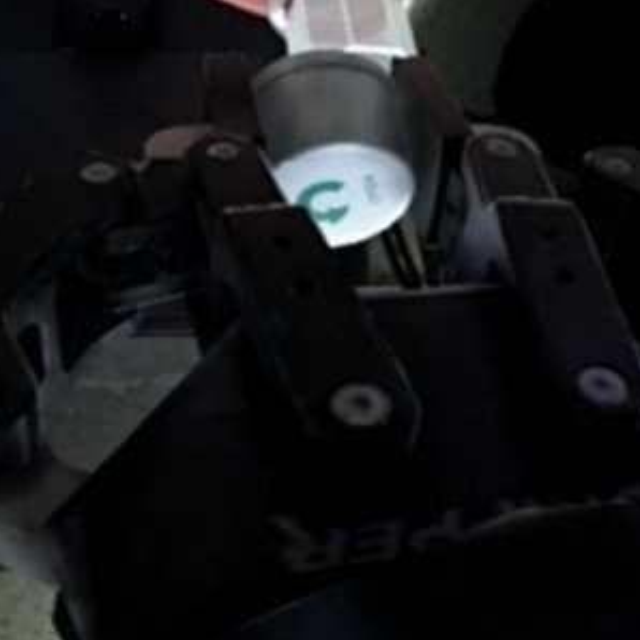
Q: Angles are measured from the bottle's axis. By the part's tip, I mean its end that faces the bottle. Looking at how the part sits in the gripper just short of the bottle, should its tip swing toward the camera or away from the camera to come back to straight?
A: Its tip should swing 9° toward the camera.

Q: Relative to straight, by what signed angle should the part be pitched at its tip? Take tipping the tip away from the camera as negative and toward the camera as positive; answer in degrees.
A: +9°

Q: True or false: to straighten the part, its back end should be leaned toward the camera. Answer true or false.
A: false

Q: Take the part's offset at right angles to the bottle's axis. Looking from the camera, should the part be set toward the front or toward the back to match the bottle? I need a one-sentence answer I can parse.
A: It should be set toward the back.

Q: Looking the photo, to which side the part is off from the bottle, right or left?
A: Left

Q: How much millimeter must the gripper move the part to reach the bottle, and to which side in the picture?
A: 8.6 mm to the right
